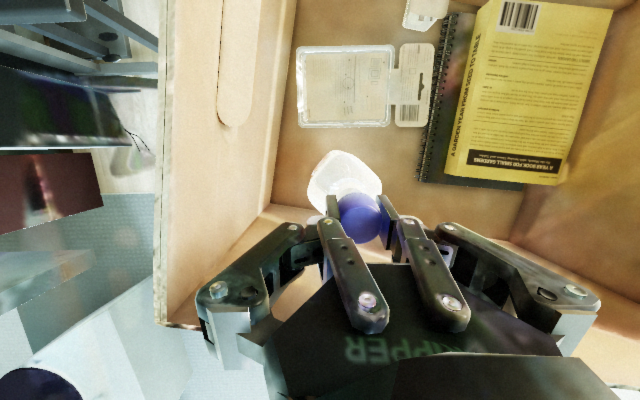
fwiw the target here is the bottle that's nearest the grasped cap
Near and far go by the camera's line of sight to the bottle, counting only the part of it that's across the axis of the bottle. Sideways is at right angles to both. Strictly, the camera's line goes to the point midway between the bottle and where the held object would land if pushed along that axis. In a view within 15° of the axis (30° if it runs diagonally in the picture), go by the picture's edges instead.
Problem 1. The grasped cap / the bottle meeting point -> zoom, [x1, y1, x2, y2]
[310, 150, 410, 250]
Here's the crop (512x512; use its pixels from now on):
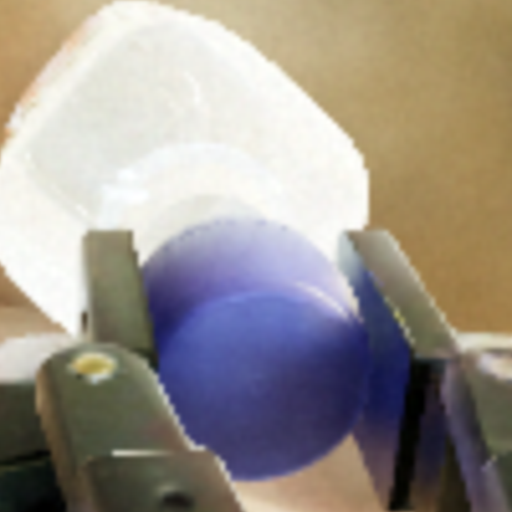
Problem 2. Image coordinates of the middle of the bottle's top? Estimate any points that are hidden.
(209, 268)
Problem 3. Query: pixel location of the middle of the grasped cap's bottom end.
(231, 310)
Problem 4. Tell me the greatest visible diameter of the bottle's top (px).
154 px
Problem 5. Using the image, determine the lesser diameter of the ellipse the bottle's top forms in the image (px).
146 px
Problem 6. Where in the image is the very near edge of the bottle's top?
(174, 201)
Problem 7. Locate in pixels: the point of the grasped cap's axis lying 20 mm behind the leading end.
(255, 380)
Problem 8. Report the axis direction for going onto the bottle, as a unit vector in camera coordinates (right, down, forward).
[0.00, -0.22, 0.97]
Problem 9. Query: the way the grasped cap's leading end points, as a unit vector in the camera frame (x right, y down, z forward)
[-0.01, -0.38, 0.92]
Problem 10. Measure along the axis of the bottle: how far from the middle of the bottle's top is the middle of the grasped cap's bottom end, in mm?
Can't tell exactly from this far: about 4 to 24 mm. A closer look would settle it.
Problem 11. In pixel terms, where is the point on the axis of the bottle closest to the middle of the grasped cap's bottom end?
(225, 300)
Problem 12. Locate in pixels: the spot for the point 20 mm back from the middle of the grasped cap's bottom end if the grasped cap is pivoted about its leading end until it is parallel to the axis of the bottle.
(254, 354)
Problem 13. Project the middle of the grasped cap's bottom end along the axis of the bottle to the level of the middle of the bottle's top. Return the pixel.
(214, 278)
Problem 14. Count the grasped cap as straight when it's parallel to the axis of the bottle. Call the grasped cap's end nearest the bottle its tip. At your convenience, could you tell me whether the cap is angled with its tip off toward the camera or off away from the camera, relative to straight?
Toward
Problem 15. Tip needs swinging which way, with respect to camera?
Away from the camera.
